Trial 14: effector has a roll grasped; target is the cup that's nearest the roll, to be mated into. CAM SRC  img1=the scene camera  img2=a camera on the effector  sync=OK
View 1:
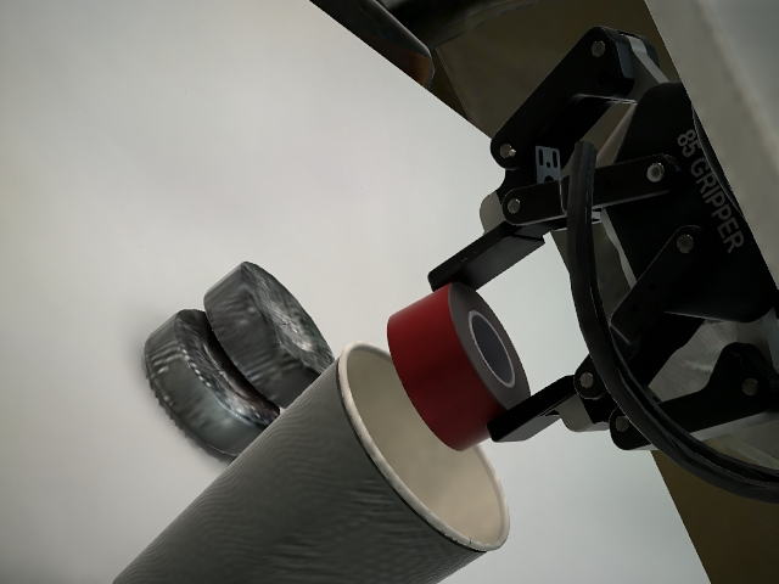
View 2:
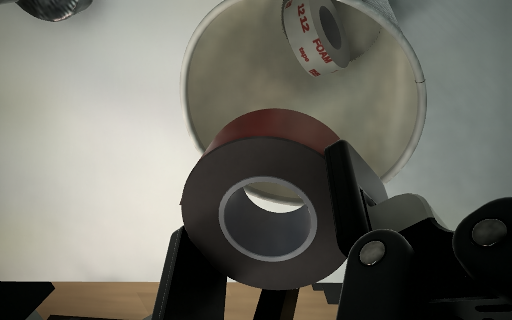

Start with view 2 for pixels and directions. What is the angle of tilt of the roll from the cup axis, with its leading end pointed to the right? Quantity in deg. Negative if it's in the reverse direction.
-2

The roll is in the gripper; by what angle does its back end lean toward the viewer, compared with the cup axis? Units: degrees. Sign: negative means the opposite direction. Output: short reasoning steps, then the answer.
If it were straight, the roll would be seen about 38° from end-on
It's seen about 28° from end-on
Its back end leans 38 - 28 = 10° toward the viewer, so its leading end points away from the viewer
So: 10

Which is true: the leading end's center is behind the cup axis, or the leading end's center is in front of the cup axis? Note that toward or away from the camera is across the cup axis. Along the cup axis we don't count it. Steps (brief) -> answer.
View 2: leading end at [276, 180], cup at [293, 112]
View 1: leading end at [428, 381], cup at [425, 444]
Let g be the gap along the axis, d the offset away from view 2's camera, and s the offset to the right in view 2
s ≈ 3.0 mm
In view 2 it looks 23.8 mm out along the axis: 0.48 g + 0.87 d - 0.02 s = 23.8
In view 1 it looks 14.0 mm out along the axis: 0.94 g - 0.09 d - 0.34 s = 14.0
Solving: g = 17.7 mm, d = 17.7 mm
So: behind
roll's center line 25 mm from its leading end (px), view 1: [490, 349]
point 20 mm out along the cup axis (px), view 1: [468, 410]
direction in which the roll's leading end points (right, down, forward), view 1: [-0.83, 0.46, 0.31]
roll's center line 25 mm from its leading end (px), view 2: [266, 219]
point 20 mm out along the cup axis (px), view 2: [281, 141]
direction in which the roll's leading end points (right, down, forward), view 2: [0.17, -0.41, 0.89]
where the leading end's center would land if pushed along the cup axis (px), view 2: [286, 153]
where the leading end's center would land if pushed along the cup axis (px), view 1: [391, 412]

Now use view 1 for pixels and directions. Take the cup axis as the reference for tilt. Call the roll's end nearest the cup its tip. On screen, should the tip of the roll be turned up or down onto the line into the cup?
down

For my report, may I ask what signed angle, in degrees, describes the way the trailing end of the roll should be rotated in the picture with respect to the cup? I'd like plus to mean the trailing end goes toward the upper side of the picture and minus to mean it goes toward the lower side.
+10°

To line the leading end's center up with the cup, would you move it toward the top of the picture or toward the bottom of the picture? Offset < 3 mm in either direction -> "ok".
down

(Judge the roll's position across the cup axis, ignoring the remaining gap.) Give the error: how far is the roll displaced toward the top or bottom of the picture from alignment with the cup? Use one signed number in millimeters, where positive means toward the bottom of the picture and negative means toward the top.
-16.2 mm
